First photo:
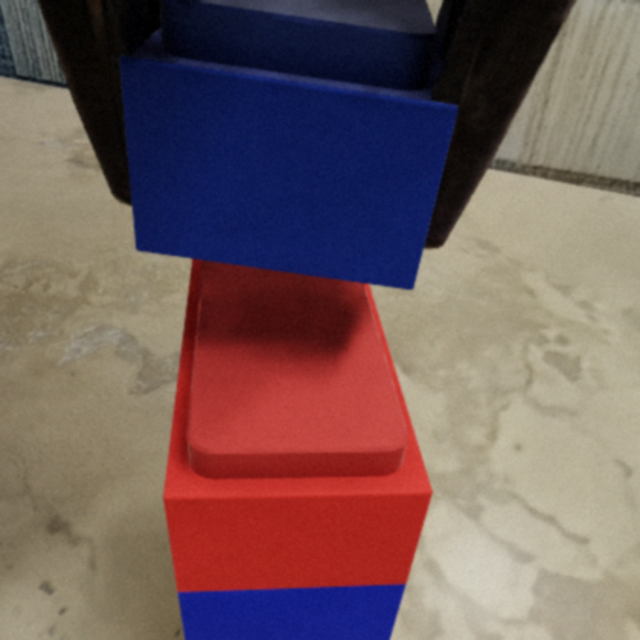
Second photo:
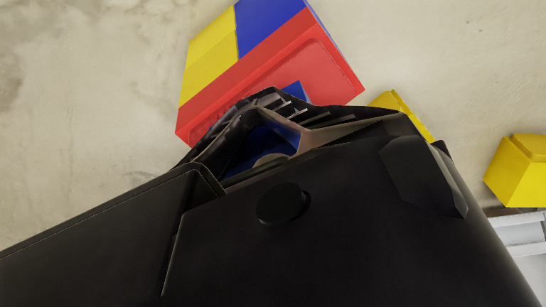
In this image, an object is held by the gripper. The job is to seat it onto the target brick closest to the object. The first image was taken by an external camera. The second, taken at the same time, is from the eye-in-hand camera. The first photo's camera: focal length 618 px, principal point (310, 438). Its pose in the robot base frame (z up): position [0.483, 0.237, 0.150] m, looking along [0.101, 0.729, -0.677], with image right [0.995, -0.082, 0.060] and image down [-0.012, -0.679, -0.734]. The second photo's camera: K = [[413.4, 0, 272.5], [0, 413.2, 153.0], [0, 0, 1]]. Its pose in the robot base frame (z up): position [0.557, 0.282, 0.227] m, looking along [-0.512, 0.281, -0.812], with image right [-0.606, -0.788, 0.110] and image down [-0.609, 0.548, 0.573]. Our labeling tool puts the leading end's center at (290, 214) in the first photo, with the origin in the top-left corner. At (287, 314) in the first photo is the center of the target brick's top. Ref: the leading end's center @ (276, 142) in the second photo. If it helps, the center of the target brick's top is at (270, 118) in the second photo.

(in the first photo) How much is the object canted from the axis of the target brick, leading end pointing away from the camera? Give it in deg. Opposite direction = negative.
+0.4
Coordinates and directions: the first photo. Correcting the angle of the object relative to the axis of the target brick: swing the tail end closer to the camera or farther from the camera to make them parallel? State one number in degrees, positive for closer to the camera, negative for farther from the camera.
-0.4
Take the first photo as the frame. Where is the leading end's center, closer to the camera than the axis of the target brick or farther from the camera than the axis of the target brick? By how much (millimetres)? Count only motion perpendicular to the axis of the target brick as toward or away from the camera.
0 mm
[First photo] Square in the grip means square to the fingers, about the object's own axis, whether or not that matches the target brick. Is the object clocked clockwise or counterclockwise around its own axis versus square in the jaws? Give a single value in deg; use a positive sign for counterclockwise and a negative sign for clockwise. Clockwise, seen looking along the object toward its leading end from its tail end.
-0.3
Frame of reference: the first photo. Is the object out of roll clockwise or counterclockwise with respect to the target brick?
Clockwise
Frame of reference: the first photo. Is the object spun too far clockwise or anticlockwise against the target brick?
clockwise
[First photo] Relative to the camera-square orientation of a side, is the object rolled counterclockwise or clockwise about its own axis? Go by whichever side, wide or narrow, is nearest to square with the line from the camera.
Clockwise
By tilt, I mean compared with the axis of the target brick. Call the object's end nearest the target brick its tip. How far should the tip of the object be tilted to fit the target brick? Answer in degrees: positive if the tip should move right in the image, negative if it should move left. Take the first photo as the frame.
+2.9°
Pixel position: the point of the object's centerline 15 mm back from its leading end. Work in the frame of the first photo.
(301, 88)
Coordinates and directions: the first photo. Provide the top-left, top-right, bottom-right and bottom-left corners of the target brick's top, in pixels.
(204, 228), (350, 231), (415, 449), (182, 452)
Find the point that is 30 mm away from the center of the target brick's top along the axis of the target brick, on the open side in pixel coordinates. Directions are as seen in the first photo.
(296, 92)
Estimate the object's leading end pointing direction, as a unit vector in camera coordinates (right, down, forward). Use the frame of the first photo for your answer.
[-0.11, 0.73, 0.68]
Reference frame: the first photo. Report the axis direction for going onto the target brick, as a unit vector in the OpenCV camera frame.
[-0.06, 0.73, 0.68]
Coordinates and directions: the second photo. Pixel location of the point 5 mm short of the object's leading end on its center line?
(278, 150)
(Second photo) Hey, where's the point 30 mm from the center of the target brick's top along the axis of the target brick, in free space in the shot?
(281, 169)
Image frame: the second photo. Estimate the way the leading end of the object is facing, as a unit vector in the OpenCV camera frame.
[-0.09, -0.54, 0.84]
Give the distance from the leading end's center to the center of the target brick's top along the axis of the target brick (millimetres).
16
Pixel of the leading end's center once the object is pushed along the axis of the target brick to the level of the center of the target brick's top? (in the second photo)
(271, 118)
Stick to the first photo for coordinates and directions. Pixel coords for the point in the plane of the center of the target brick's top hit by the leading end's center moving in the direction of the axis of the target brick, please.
(286, 315)
